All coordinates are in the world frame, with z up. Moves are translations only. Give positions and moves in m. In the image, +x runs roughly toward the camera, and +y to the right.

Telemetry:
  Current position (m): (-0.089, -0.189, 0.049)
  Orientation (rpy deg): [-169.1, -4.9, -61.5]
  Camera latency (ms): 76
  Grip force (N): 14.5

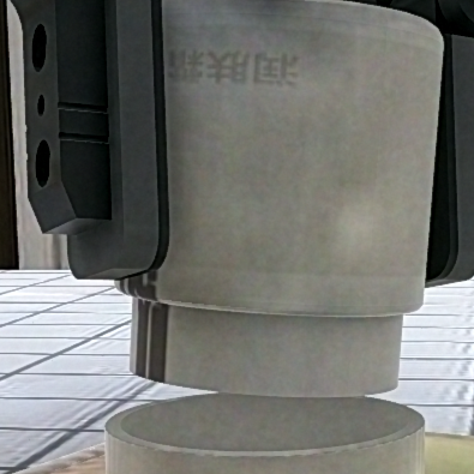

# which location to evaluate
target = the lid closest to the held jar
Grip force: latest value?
14.5 N

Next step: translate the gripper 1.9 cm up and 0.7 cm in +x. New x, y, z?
(-0.082, -0.189, 0.068)

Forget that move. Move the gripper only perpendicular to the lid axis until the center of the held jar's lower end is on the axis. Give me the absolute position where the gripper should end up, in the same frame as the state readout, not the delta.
(-0.077, -0.189, 0.049)
